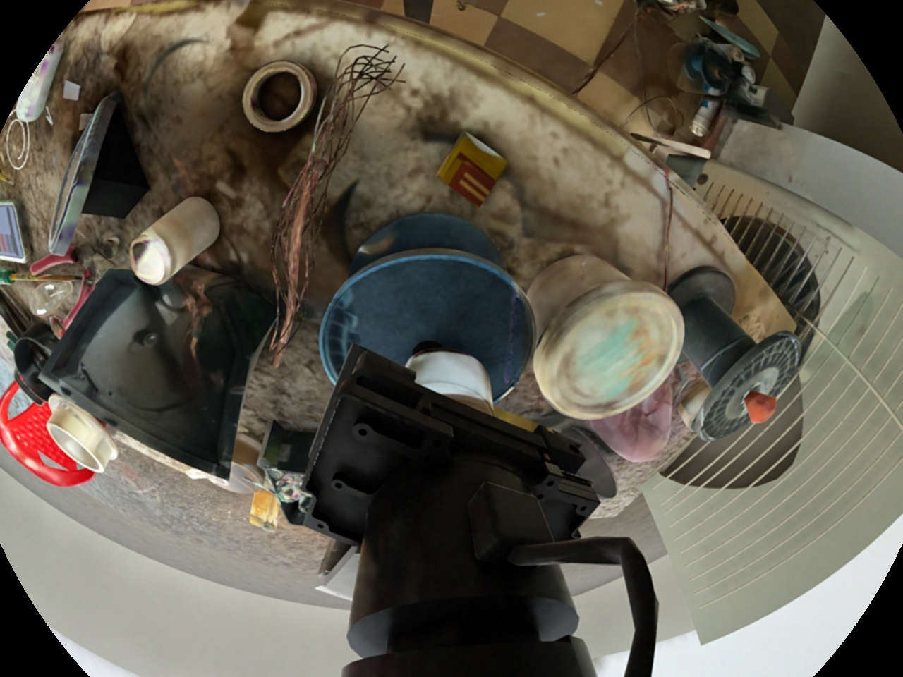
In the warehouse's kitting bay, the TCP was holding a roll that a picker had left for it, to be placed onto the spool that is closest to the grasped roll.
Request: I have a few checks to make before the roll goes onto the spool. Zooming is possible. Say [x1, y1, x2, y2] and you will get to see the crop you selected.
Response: [270, 160, 630, 520]
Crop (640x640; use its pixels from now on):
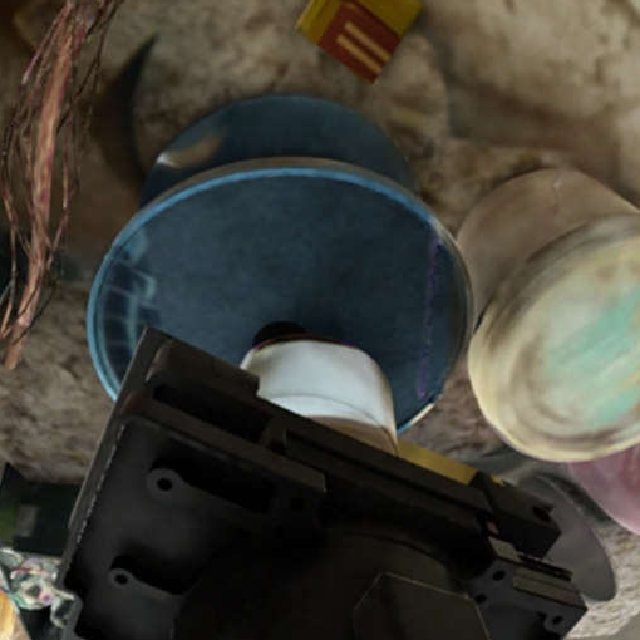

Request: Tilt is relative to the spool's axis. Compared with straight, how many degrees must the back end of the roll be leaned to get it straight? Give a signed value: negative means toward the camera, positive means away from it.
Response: +3°

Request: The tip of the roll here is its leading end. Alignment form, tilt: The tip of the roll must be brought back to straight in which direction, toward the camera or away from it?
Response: The tip must be brought back 3° toward the camera.

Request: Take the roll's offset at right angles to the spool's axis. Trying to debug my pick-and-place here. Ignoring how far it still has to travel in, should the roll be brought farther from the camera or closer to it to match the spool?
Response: Closer

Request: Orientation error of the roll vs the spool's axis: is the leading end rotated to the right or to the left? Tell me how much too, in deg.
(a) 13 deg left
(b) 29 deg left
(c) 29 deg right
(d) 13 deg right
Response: d

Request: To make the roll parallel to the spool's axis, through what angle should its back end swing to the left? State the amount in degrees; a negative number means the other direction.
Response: -13
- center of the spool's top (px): [283, 344]
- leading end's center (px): [312, 394]
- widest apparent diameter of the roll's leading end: 157 px
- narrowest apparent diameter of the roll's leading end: 112 px
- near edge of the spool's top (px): [265, 170]

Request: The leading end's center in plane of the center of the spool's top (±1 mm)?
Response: no
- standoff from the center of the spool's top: 11.8 mm
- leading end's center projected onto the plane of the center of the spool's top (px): [309, 370]
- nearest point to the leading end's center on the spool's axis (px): [285, 368]
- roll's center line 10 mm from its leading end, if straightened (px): [315, 416]
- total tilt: 13 deg
